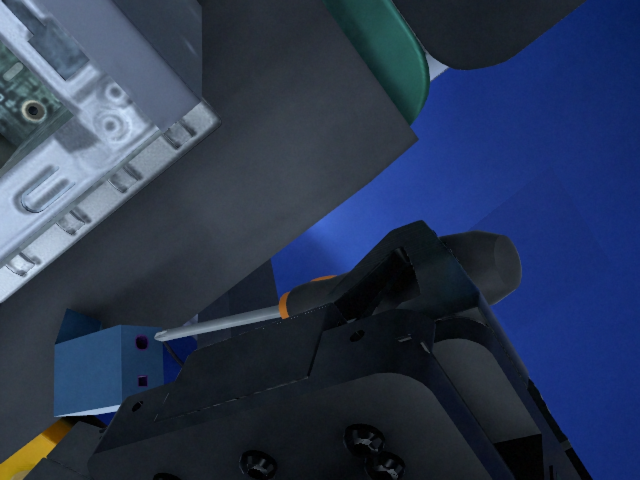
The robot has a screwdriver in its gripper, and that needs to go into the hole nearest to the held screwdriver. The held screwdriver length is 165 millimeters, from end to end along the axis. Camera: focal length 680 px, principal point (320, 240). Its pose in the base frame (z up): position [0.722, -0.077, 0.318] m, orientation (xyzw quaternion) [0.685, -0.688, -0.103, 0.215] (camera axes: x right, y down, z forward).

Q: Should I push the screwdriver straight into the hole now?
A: Yes. It's lined up and straight, so push it straight in.
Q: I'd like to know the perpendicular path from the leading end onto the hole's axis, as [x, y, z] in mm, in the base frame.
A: [-0.6, -0.5, 0.0]
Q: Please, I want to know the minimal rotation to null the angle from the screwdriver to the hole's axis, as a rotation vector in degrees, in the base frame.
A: [2, 2, 0]
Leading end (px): (155, 337)
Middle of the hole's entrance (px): (141, 342)
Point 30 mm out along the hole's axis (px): (185, 330)
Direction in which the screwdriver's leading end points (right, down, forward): [-0.74, 0.22, 0.64]
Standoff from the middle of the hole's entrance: 0.0107 m
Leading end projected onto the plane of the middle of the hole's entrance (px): (140, 341)
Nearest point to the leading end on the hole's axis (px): (156, 338)
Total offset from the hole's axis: 0.0008 m
